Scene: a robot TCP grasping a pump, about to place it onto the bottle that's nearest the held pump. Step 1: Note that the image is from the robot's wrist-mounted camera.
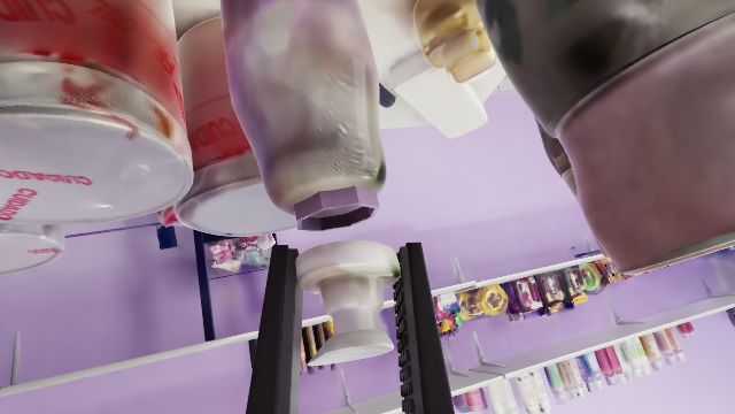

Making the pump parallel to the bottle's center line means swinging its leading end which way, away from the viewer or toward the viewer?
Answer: Toward
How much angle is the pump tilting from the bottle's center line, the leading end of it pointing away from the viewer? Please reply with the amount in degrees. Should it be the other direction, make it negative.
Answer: 10
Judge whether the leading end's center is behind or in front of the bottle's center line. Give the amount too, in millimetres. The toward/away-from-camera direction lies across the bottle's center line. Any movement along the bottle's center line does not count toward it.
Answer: 6.1 mm behind
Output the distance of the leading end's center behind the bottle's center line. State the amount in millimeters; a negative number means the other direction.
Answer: 6.1
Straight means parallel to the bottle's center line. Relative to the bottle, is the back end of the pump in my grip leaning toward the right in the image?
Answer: No
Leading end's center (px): (346,258)
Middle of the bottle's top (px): (337,219)
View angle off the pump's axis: 70 deg
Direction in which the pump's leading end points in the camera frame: [-0.09, -0.89, 0.45]
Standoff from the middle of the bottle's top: 11.3 mm
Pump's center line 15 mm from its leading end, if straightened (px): (356,307)
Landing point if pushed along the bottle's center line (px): (339,223)
